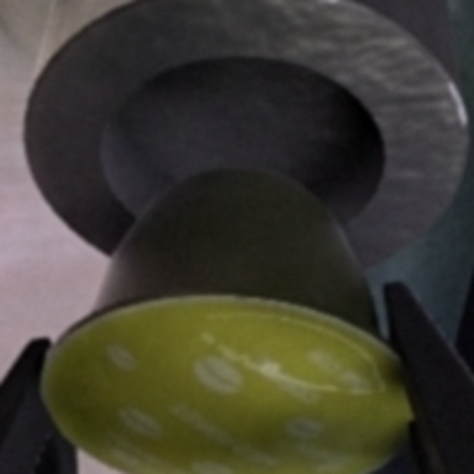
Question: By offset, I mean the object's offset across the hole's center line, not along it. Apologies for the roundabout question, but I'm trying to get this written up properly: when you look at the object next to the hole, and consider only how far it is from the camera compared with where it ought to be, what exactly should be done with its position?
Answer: Move it closer to the camera
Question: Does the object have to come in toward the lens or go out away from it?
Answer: in
